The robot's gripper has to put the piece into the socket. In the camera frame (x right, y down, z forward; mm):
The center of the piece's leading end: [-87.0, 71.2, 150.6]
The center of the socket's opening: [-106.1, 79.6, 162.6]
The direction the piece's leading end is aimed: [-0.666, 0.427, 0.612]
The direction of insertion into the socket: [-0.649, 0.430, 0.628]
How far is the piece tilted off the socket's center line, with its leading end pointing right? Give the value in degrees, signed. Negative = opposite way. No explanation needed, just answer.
-1
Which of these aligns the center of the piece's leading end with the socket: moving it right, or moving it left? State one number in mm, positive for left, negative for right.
+5.0
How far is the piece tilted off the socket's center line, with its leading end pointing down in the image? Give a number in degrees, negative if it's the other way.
0
